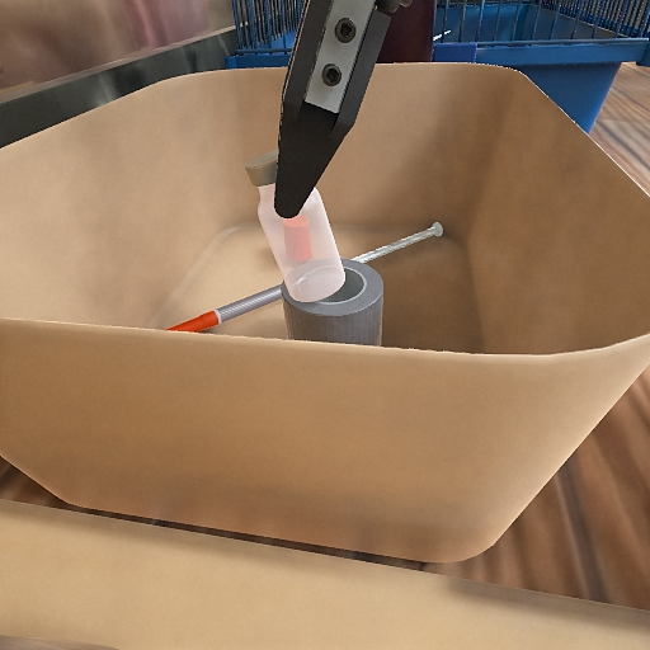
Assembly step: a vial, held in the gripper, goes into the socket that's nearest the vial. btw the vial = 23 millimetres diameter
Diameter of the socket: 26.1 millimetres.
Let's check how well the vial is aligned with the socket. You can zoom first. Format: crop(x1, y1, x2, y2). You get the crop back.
crop(170, 80, 460, 370)
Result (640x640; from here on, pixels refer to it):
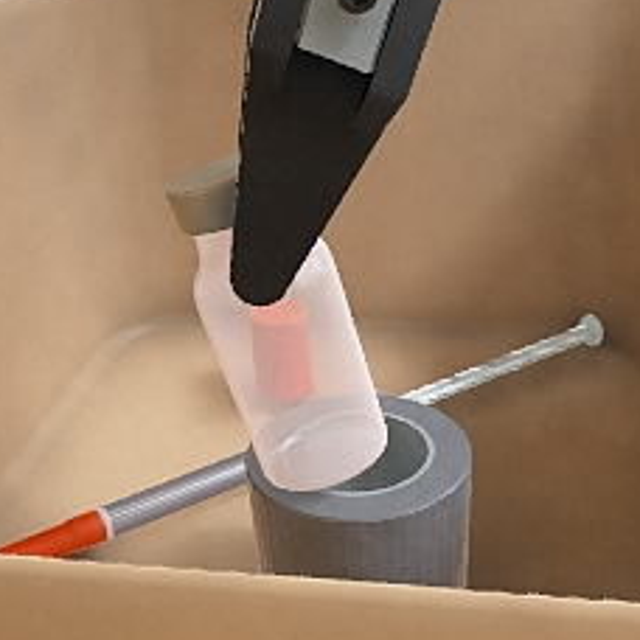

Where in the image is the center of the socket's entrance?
(357, 450)

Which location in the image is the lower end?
(327, 458)

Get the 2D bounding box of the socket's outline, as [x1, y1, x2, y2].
[287, 413, 428, 492]

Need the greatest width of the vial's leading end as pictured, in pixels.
128

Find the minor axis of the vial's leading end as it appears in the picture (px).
59

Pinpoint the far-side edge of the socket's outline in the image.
(354, 413)

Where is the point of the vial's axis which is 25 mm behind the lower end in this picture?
(281, 330)

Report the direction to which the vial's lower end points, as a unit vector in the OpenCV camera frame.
[0.29, 0.79, 0.53]

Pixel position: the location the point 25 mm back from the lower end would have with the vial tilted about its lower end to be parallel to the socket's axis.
(318, 330)

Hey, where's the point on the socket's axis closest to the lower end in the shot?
(357, 438)

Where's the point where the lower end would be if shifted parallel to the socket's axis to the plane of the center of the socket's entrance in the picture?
(328, 471)

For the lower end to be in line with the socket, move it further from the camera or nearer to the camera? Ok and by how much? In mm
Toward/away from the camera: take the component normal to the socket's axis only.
6.1 mm further

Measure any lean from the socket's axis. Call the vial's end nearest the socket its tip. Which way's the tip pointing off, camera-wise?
Toward the camera.

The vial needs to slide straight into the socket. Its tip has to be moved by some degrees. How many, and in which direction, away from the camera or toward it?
5.4 degrees, away from the camera.

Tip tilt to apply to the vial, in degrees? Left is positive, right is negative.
+14.1°

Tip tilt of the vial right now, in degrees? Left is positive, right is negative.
-14.1°
